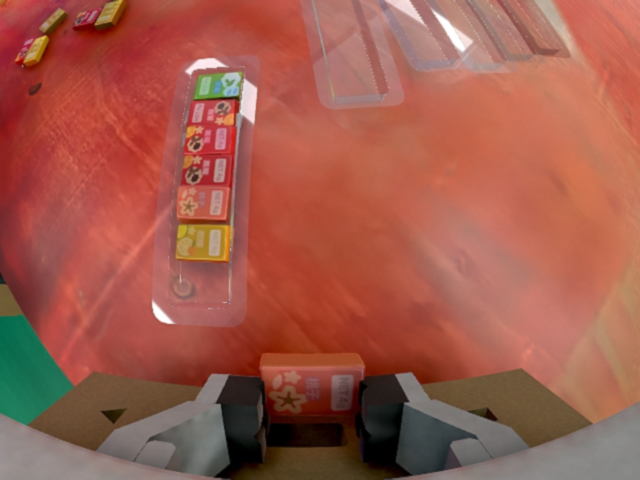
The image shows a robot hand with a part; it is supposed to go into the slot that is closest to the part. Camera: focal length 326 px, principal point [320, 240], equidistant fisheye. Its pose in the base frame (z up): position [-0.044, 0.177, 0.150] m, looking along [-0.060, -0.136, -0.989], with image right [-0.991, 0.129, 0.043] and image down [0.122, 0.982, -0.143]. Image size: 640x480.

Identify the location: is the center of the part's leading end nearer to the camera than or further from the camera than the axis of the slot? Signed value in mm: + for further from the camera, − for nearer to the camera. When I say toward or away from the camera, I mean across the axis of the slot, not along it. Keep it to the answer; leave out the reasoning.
-1

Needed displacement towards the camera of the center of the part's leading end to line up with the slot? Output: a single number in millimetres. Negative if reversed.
-1
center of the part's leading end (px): [312, 411]
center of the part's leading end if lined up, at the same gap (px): [291, 409]
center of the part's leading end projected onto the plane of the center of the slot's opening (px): [312, 437]

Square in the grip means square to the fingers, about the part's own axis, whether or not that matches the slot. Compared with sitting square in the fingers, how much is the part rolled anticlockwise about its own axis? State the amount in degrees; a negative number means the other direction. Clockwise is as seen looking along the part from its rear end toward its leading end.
0
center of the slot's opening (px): [293, 434]
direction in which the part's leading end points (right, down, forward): [0.00, 0.98, 0.19]
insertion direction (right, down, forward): [0.00, 1.00, 0.09]

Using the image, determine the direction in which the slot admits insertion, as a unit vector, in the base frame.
[0.11, 0.97, -0.23]

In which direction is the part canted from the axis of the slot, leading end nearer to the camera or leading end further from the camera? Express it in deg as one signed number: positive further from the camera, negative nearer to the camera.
6
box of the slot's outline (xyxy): [237, 421, 348, 446]

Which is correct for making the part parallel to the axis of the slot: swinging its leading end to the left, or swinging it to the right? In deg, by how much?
0°

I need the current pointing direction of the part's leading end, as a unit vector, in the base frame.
[0.11, 0.94, -0.33]
